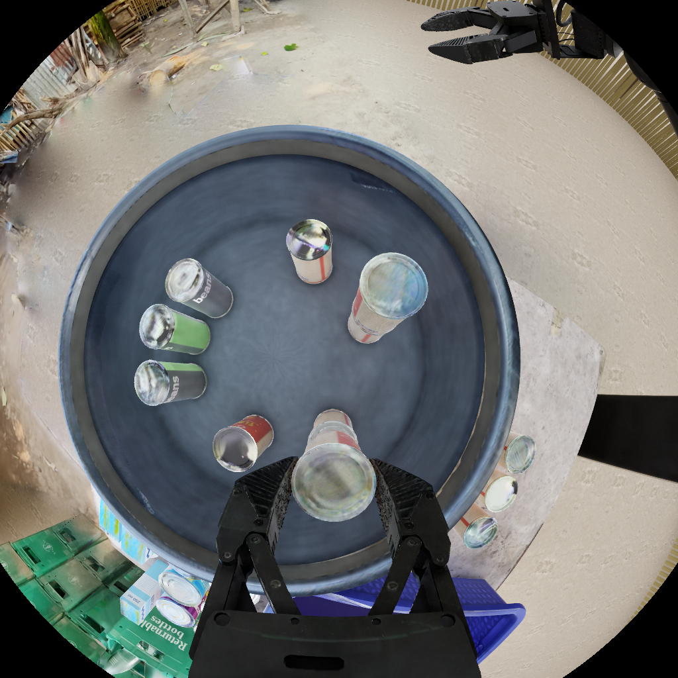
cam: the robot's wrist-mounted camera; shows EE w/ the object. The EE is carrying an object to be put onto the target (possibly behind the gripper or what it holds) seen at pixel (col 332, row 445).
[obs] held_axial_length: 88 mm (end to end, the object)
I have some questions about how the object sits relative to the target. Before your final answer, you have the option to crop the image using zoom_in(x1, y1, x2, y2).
zoom_in(250, 390, 400, 540)
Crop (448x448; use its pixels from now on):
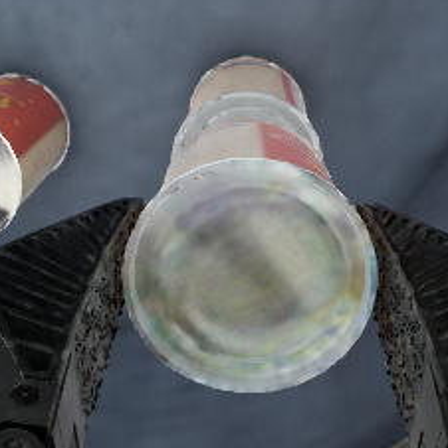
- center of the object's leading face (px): (247, 198)
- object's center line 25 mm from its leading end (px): (248, 215)
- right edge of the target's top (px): (323, 164)
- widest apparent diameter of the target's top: 151 px
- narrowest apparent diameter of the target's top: 141 px
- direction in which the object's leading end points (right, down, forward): [-0.03, 0.22, 0.97]
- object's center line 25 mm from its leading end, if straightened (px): (247, 225)
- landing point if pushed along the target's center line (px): (247, 170)
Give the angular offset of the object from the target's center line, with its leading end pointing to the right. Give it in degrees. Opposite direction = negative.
0
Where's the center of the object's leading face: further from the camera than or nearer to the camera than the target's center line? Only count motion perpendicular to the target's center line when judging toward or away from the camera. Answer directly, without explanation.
further
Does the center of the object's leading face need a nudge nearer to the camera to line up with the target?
yes
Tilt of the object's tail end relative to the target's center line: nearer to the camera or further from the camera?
nearer
